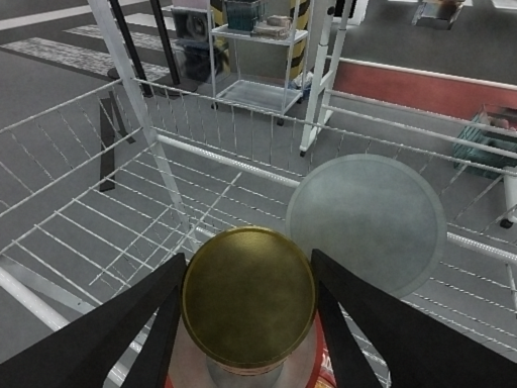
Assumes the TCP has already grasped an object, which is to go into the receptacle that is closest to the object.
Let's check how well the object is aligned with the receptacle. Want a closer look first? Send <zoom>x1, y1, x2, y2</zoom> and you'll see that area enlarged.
<zoom>100, 128, 360, 388</zoom>
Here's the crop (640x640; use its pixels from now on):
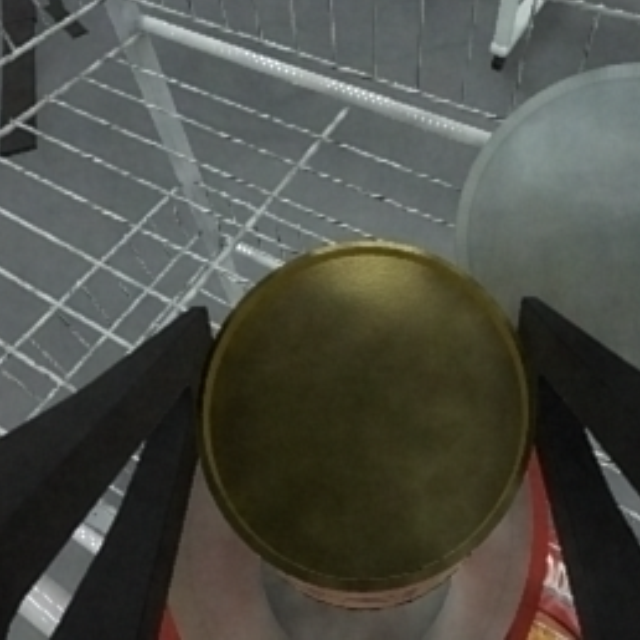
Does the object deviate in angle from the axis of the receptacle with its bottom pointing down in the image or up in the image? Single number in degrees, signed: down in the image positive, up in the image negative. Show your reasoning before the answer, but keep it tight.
Bottom at (368, 444)
30 mm back along its center line: (367, 400)
If it were straight, that would be at (364, 399)
The difference has a component of 1.3 px down in the image
At about 5.18 px/mm, that's 1.3 / 5.18 = 0.3 mm
Its top leans asin(0.3 / 30) = 1° that way, so its bottom points up in the image
Answer: -1
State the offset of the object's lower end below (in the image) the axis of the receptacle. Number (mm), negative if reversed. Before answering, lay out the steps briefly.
Bottom at (368, 444), receptacle at (349, 486)
Gap along the axis ≈ 6.8 mm
Pushed straight in, it lands at (368, 453)
Its miss has a component of 33.1 px up in the image
Scale that way ≈ 4.57 px/mm
Offset = 33.1 / 4.57 = 7.2 mm
Answer: -7.2
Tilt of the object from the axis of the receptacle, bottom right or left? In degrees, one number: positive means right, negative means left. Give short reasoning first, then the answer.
Bottom at (368, 444)
30 mm back along its center line: (367, 400)
If it were straight, that would be at (364, 399)
The difference has a component of 2.8 px right
At about 5.03 px/mm, that's 2.8 / 5.03 = 0.6 mm
Its top leans asin(0.6 / 30) = 1° that way, so its bottom points left
Answer: -1
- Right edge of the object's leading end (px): (497, 445)
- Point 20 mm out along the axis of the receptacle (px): (345, 462)
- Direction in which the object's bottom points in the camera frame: [-0.02, 0.67, 0.75]
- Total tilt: 1°
